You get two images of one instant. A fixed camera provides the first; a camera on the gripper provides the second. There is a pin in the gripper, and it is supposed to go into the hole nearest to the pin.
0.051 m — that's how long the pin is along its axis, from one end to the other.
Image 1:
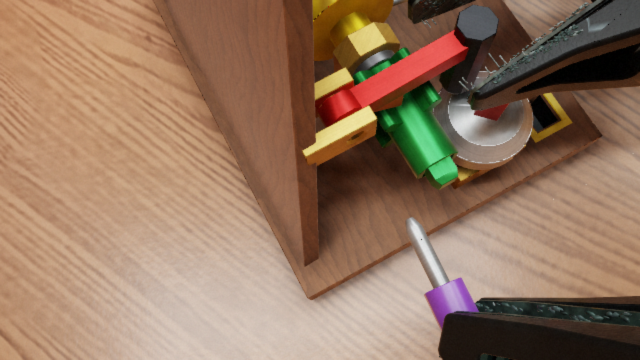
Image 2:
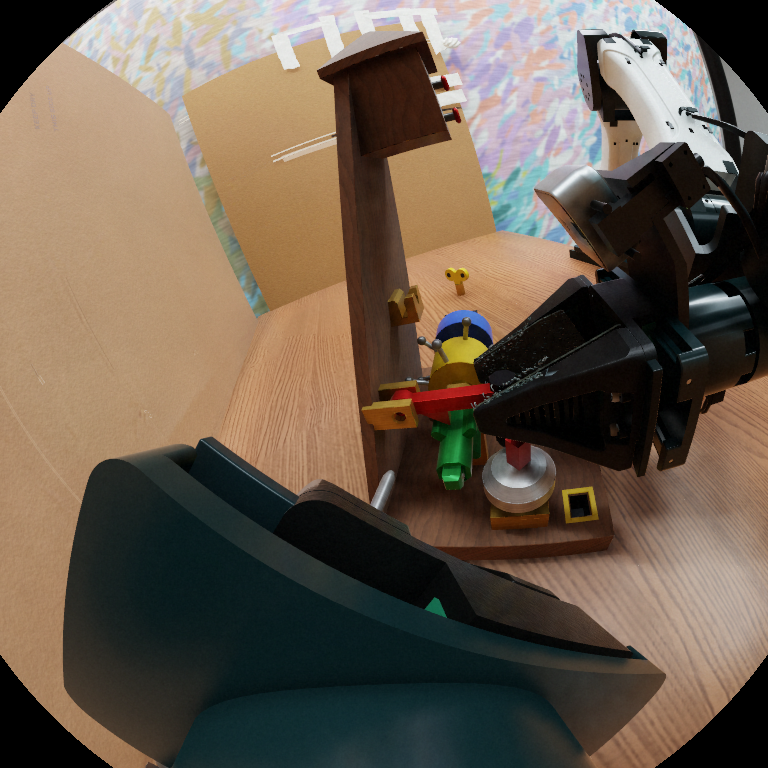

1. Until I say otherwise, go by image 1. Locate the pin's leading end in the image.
[408, 218]

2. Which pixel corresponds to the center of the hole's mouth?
[357, 137]

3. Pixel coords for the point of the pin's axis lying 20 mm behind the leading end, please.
[435, 271]

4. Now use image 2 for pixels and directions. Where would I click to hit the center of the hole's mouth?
[399, 418]

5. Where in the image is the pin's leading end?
[391, 471]

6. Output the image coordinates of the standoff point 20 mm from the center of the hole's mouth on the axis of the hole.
[391, 445]

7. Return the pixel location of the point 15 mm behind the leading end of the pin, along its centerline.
[380, 496]

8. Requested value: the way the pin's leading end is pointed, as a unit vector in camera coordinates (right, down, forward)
[0.33, -0.57, 0.75]

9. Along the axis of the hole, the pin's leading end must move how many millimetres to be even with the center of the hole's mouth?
33.3 mm

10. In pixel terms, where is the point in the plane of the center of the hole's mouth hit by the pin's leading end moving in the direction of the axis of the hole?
[404, 423]

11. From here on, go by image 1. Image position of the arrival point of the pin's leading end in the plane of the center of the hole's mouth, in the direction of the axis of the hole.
[360, 139]

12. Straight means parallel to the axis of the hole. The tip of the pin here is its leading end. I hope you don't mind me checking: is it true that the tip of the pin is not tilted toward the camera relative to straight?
Yes

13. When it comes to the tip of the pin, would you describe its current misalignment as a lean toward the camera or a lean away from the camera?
Away

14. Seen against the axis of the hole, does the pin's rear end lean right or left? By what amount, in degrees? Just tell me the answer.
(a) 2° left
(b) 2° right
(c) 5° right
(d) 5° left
d

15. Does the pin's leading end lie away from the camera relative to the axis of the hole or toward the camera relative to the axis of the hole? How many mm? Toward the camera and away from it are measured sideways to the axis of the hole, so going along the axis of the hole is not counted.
Away, 4.7 mm

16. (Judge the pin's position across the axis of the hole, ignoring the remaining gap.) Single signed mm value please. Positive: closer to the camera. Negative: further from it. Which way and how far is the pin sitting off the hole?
-4.7

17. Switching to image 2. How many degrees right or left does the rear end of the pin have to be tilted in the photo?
6° right.
